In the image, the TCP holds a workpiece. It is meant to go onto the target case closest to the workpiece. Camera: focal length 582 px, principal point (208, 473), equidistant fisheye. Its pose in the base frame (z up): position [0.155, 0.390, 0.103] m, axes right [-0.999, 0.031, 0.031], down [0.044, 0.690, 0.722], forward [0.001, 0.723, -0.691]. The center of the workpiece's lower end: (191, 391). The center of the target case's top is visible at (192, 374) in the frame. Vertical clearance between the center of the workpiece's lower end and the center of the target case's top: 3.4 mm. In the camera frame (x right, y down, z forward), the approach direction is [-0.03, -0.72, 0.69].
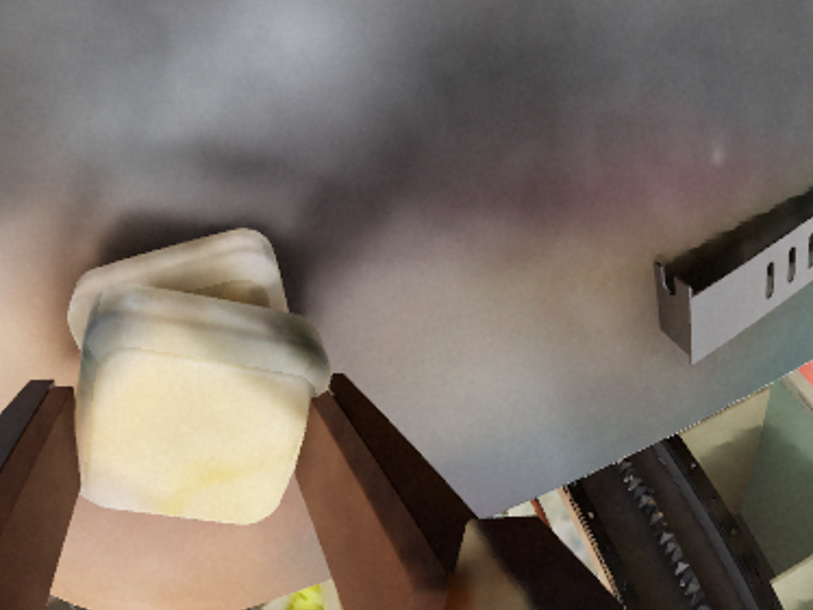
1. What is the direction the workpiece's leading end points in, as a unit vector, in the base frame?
[0.01, 0.04, -1.00]
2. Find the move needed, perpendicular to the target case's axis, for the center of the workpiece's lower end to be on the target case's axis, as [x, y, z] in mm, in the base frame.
[-0.2, -0.6, 0.0]
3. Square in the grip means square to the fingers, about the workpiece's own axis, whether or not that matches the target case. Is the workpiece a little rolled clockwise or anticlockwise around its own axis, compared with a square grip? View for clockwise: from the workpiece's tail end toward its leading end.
Clockwise
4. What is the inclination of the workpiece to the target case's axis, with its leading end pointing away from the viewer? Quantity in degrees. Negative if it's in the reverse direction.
3
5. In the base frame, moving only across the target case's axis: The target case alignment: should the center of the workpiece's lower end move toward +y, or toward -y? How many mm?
0.6 mm -y
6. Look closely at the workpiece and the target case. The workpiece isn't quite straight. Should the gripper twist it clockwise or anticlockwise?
anticlockwise
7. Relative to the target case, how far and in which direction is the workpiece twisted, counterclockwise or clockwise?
It's twisted 27° clockwise.
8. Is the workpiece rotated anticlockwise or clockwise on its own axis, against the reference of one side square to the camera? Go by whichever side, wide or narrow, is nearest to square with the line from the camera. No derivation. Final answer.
Clockwise
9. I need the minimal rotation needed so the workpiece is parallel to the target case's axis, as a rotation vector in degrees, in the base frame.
[-3, 1, 0]
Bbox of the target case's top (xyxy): [67, 269, 300, 459]
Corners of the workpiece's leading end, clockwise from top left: (94, 275), (328, 317), (265, 481), (75, 456)
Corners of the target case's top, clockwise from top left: (67, 321), (265, 269), (300, 423), (135, 459)
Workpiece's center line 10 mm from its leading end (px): (192, 432)
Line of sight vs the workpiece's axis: 36 degrees
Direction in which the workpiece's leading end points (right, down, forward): [-0.04, -0.69, 0.72]
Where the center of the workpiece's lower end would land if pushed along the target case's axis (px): (191, 377)
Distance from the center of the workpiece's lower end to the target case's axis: 0.6 mm
